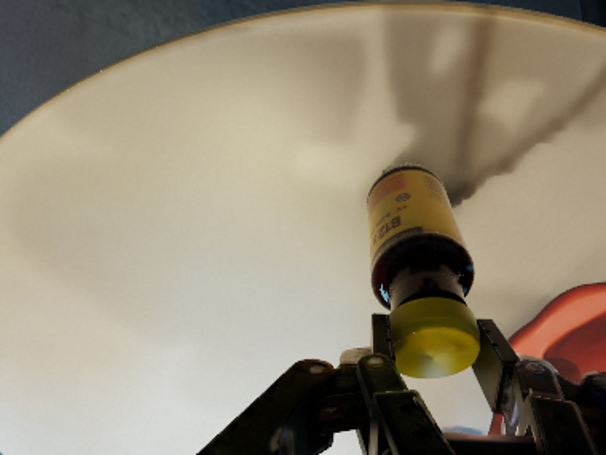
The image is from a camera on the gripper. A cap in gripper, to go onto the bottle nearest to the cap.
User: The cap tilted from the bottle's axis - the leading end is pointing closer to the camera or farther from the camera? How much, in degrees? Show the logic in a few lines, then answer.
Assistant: Leading end at (428, 327)
10 mm back along its center line: (431, 347)
If it were straight, that would be at (431, 345)
The difference has a component of 1.8 px farther from the camera
At about 1.59 px/mm, that's 1.8 / 1.59 = 1.1 mm
Its back end leans asin(1.1 / 10) = 6° that way, so its leading end points closer to the camera
So: Closer, 6°

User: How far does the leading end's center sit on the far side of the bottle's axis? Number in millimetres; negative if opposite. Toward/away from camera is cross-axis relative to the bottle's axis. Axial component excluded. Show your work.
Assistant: Leading end at (428, 327), bottle at (430, 318)
Gap along the axis ≈ 2.6 mm
Pushed straight on, it lands at (427, 323)
Its miss has a component of 4.7 px farther from the camera
Scale that way ≈ 1.61 px/mm
Offset = 4.7 / 1.61 = 2.9 mm
So: +2.9

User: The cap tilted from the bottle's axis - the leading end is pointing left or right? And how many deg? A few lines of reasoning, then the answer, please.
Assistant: Leading end at (428, 327)
10 mm back along its center line: (431, 347)
If it were straight, that would be at (431, 345)
The difference has a component of 1.0 px left
At about 2.44 px/mm, that's 1.0 / 2.44 = 0.4 mm
Its back end leans asin(0.4 / 10) = 2° that way, so its leading end points right
So: Right, 2°

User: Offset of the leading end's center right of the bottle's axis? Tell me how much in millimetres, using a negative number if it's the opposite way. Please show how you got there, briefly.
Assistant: Leading end at (428, 327), bottle at (430, 318)
Gap along the axis ≈ 2.6 mm
Pushed straight on, it lands at (427, 323)
Its miss has a component of 3.6 px left
Scale that way ≈ 2.33 px/mm
Offset = 3.6 / 2.33 = 1.5 mm
So: -1.5

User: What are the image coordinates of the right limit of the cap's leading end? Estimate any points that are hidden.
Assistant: (476, 321)

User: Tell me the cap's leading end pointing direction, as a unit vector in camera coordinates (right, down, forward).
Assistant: [0.01, -0.75, 0.66]

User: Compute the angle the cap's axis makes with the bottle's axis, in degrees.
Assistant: 7°
